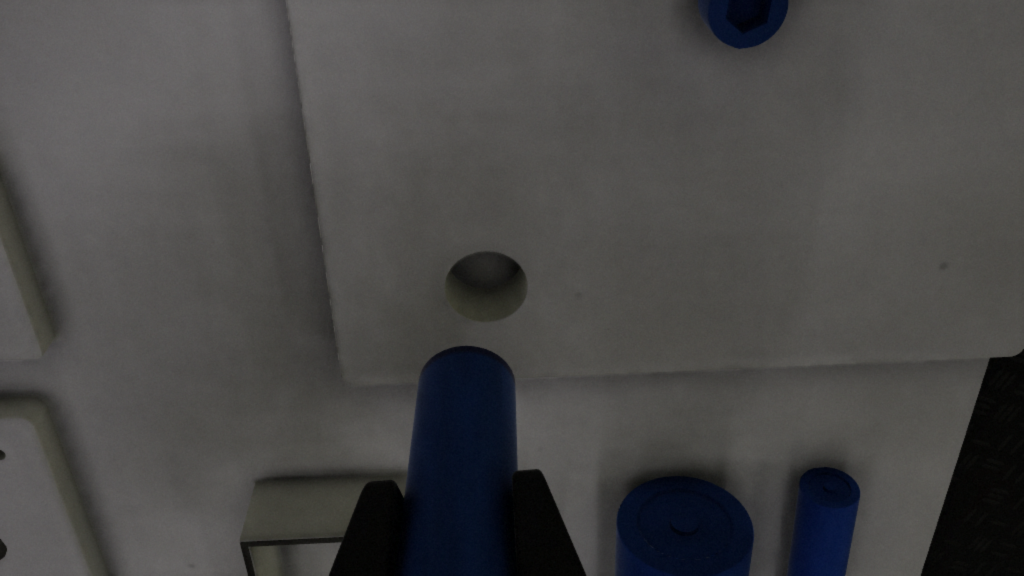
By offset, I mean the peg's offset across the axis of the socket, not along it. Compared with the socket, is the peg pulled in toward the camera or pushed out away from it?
Pulled in
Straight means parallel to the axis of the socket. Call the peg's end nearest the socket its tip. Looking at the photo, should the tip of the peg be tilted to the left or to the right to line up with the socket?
To the left.
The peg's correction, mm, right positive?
4 mm
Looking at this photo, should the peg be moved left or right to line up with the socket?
It should be moved right.
